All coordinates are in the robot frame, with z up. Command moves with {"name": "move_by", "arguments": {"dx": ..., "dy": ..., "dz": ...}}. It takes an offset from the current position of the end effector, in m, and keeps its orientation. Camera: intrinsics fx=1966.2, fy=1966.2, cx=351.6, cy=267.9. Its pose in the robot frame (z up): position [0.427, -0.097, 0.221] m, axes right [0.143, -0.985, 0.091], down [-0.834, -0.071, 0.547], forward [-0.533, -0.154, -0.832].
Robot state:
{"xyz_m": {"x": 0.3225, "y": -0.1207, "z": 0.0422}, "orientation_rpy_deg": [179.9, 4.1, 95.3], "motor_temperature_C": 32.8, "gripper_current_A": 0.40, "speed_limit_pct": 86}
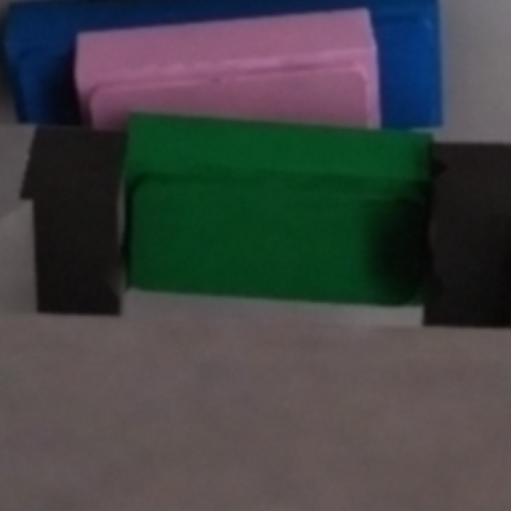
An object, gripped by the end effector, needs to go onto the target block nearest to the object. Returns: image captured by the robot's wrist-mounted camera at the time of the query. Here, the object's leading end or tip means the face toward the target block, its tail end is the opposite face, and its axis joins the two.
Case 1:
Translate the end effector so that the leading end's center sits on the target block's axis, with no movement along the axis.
{"name": "move_by", "arguments": {"dx": 0.0032, "dy": 0.0050, "dz": 0.0000}}
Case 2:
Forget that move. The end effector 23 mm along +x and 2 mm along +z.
{"name": "move_by", "arguments": {"dx": 0.0230, "dy": 0.0000, "dz": 0.0020}}
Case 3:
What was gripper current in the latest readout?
0.40 A
